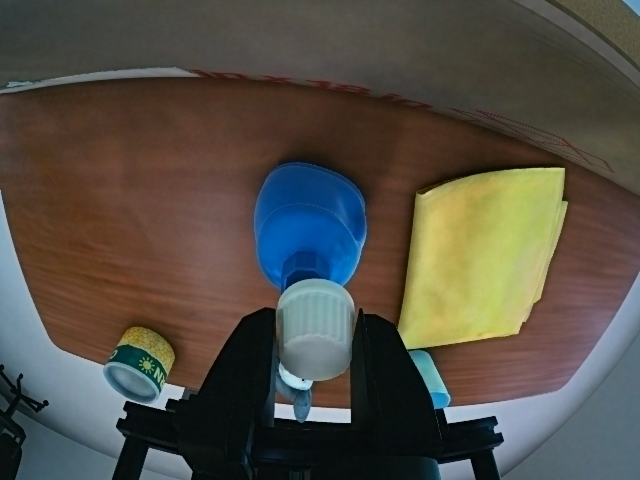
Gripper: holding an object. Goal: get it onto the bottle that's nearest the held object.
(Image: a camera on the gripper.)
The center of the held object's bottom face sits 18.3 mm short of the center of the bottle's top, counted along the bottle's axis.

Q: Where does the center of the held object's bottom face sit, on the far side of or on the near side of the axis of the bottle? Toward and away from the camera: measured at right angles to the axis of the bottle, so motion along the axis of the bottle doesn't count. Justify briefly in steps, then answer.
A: Leading end at [315, 308], bottle at [304, 288]
Gap along the axis ≈ 18.3 mm
Pushed straight on, it lands at [316, 278]
Its miss has a component of 9.8 px to the near side
Scale that way ≈ 2.08 px/mm
Offset = 9.8 / 2.08 = 4.7 mm
=> near side

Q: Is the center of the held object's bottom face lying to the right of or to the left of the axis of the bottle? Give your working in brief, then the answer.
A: Leading end at [315, 308], bottle at [304, 288]
Gap along the axis ≈ 18.3 mm
Pushed straight on, it lands at [316, 278]
Its miss has a component of 11.0 px right
Scale that way ≈ 2.54 px/mm
Offset = 11.0 / 2.54 = 4.3 mm
=> right
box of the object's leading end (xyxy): [278, 277, 353, 335]
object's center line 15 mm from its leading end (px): [315, 339]
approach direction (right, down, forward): [0.00, -0.45, 0.89]
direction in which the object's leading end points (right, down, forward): [0.00, -0.45, 0.89]
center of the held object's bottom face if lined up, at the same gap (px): [303, 318]
